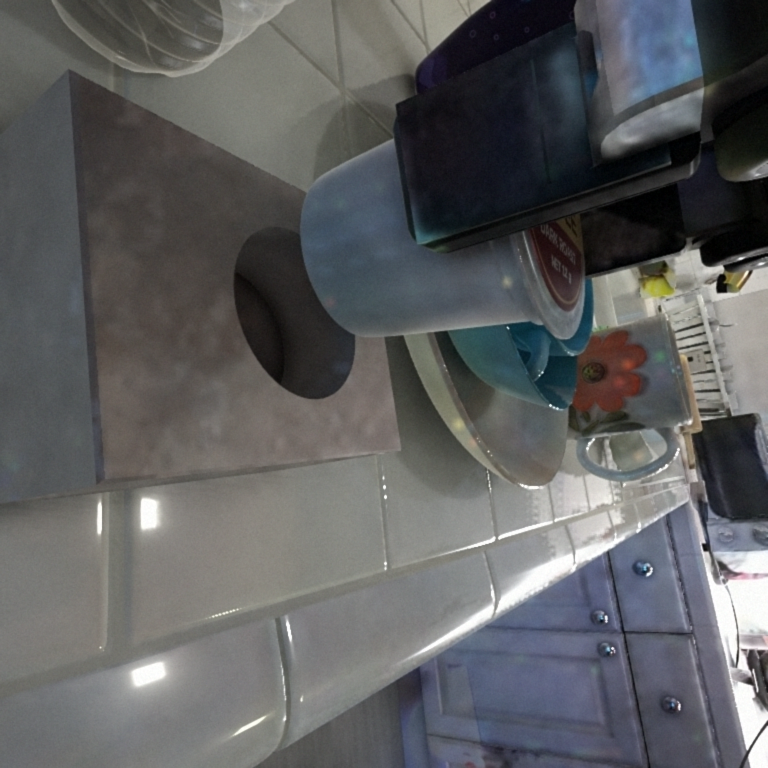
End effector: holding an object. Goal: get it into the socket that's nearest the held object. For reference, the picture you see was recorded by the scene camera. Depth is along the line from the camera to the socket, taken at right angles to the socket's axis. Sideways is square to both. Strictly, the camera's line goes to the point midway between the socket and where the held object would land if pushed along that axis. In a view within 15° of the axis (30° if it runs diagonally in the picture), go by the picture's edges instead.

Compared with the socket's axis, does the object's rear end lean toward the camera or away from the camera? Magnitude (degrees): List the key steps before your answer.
Leading end at (352, 257)
10 mm back along its center line: (388, 247)
If it were straight, that would be at (388, 242)
The difference has a component of 1.0 px toward the camera
At about 2.06 px/mm, that's 1.0 / 2.06 = 0.5 mm
Its rear end leans asin(0.5 / 10) = 3° that way, so its leading end points away from the camera
Answer: Toward, 3 degrees
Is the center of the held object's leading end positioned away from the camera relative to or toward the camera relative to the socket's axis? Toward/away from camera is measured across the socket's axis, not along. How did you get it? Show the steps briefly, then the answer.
Leading end at (352, 257), socket at (302, 312)
Gap along the axis ≈ 14.1 mm
Pushed straight in, it lands at (305, 276)
Its miss has a component of 16.7 px away from the camera
Scale that way ≈ 2.51 px/mm
Offset = 16.7 / 2.51 = 6.7 mm
Answer: Away
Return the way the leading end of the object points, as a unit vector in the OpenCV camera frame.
[-0.83, 0.10, 0.54]
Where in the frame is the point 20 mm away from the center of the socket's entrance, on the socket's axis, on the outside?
(371, 287)
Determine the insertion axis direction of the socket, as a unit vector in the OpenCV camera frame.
[-0.83, 0.20, 0.52]
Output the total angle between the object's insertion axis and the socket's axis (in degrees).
6 degrees
